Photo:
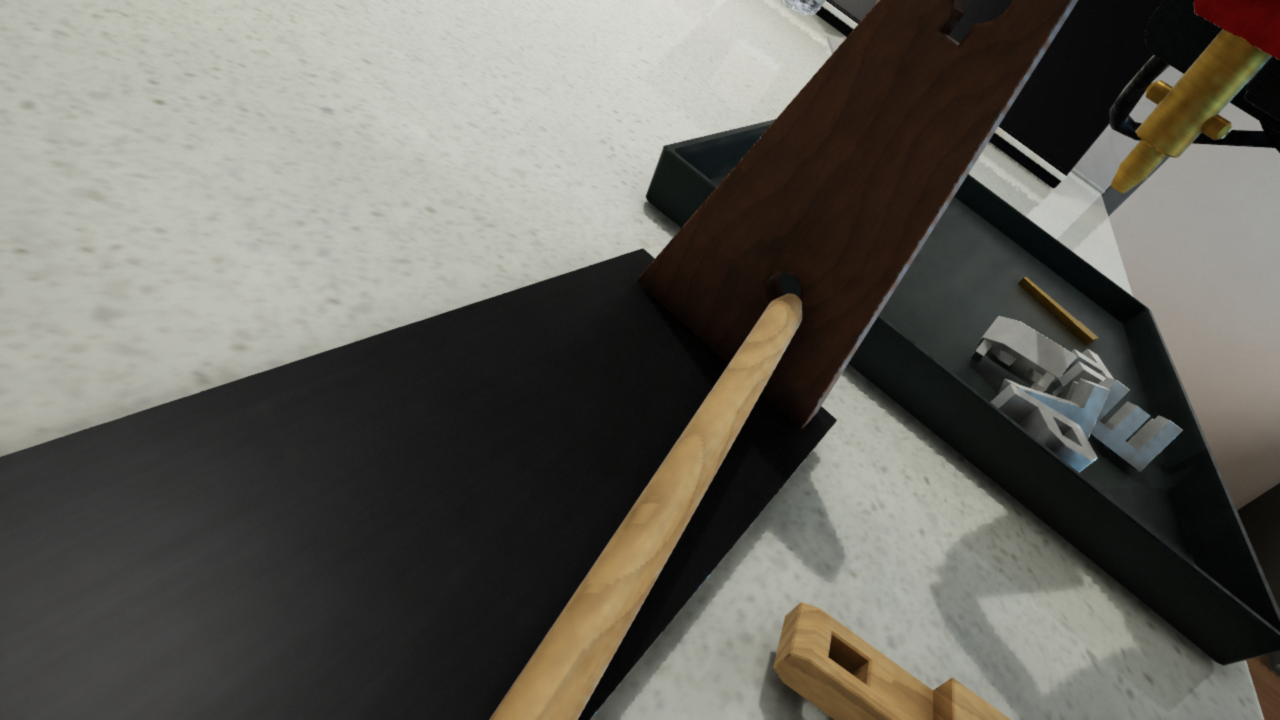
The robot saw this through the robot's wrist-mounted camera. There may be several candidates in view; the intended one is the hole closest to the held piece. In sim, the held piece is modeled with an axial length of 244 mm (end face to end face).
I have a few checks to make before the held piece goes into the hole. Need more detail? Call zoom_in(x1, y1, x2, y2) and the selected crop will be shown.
zoom_in(740, 250, 870, 380)
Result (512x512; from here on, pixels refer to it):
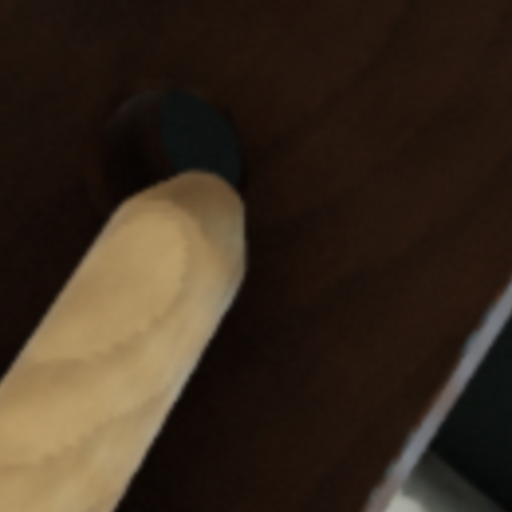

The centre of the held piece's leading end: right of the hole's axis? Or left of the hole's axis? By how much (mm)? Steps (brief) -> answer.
Leading end at [200, 211], hole at [165, 164]
Gap along the axis ≈ 3.9 mm
Pushed straight in, it lands at [222, 197]
Its miss has a component of 58.9 px right
Scale that way ≈ 16.51 px/mm
Offset = 58.9 / 16.51 = 3.6 mm
So: 3.6 mm right

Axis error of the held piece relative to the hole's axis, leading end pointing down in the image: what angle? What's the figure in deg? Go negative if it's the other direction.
-10

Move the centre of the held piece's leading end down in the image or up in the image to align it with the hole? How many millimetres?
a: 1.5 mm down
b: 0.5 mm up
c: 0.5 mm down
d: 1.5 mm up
d

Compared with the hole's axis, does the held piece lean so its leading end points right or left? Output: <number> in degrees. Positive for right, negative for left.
-6

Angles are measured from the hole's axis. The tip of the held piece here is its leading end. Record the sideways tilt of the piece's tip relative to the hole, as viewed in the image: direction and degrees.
Left, 6°
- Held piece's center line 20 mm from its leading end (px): [107, 362]
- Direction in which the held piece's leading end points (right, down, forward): [0.40, -0.45, 0.80]
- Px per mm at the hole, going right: 16.4
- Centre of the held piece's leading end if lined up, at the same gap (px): [142, 178]
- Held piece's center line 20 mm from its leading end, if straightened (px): [70, 297]
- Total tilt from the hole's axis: 11°
